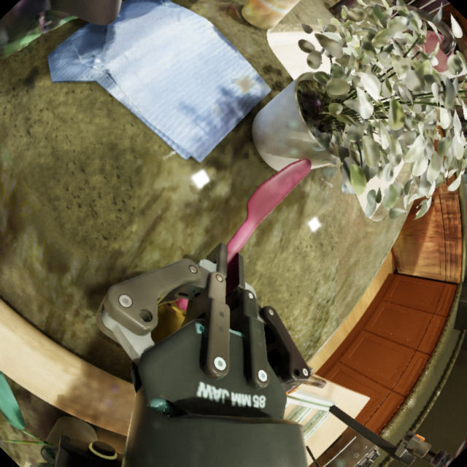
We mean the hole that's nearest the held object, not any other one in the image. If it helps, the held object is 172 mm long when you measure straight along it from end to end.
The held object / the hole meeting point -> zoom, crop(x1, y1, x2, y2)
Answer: crop(140, 270, 240, 370)
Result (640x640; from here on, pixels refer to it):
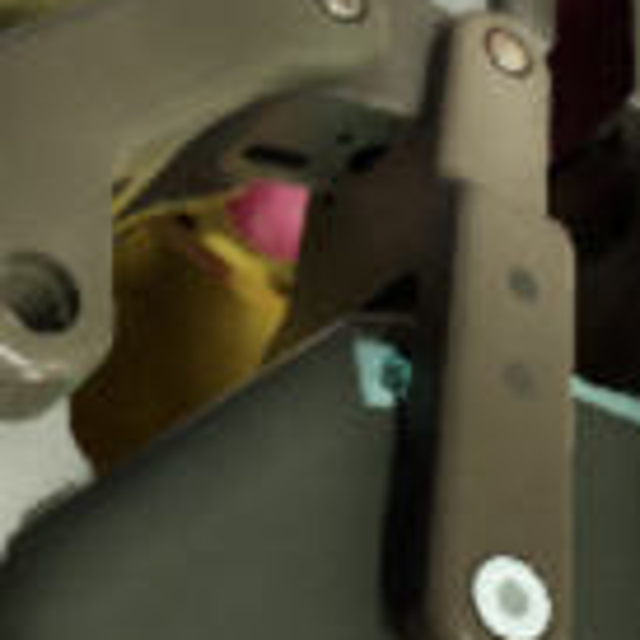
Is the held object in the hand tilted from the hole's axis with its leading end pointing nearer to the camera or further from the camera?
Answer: further
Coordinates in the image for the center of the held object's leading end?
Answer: [255, 249]
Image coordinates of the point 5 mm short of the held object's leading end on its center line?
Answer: [276, 222]
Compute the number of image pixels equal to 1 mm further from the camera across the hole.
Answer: 1.5
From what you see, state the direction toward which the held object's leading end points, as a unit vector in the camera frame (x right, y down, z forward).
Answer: [-0.63, 0.77, -0.02]
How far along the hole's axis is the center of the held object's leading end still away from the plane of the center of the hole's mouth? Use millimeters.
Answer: 2.3 mm
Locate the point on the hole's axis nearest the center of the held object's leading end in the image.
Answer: [253, 248]
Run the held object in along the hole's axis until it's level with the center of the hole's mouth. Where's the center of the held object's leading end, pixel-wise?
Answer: [244, 261]
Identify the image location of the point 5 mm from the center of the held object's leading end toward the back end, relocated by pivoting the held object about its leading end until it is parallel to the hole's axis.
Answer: [278, 221]
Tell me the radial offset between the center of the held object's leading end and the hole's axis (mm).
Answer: 0.4
